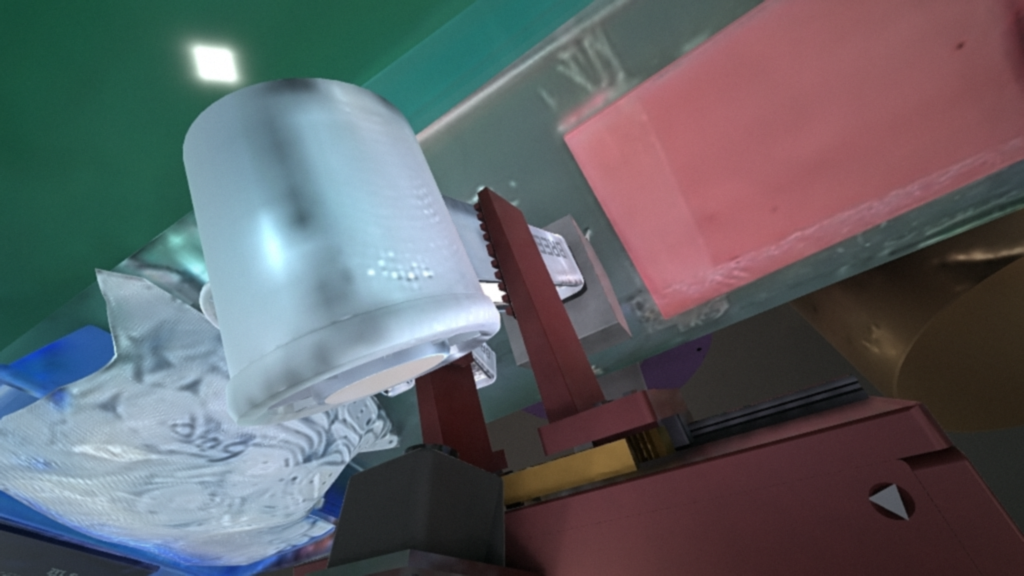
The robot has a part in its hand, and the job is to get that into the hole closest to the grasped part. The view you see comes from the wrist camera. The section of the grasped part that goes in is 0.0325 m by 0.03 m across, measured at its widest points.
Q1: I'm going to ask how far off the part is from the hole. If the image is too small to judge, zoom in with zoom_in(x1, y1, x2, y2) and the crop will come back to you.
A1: zoom_in(300, 30, 660, 390)
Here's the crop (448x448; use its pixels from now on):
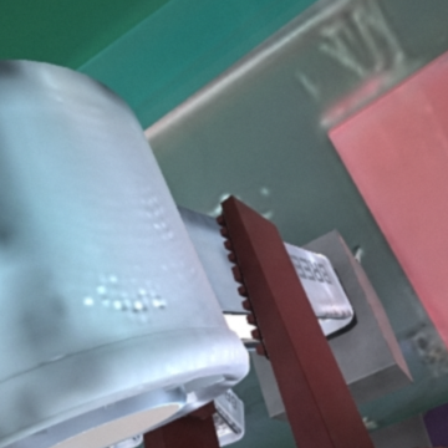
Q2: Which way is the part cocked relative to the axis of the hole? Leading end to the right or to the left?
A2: right
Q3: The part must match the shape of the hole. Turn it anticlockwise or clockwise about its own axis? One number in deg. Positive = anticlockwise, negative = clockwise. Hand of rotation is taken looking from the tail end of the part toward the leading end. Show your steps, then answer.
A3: Across its leading end, its midline runs from (295, 267) to (326, 335)
Matched to the hole, that would run from (295, 267) to (326, 335)
So it's rolled about 0°
So: 0
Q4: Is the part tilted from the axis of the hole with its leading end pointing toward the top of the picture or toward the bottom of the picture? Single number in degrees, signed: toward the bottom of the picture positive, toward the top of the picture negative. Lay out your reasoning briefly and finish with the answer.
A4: Leading end at (310, 301)
50 mm back along its center line: (251, 293)
If it were straight, that would be at (258, 250)
The difference has a component of 38.4 px toward the bottom of the picture
At about 2.75 px/mm, that's 38.4 / 2.75 = 14.0 mm
Its tail end leans asin(14.0 / 50) = 16° that way, so its leading end points toward the top of the picture
So: -16
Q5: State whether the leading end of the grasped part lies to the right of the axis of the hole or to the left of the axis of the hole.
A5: right
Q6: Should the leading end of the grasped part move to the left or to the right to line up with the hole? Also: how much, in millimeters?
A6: left, 2.1 mm
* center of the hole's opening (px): (315, 308)
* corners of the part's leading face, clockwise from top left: (267, 284), (324, 249), (358, 319), (297, 351)
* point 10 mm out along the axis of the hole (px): (307, 300)
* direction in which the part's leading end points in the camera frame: [0.48, 0.01, 0.88]
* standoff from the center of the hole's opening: 11.4 mm
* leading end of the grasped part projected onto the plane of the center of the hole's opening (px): (319, 309)
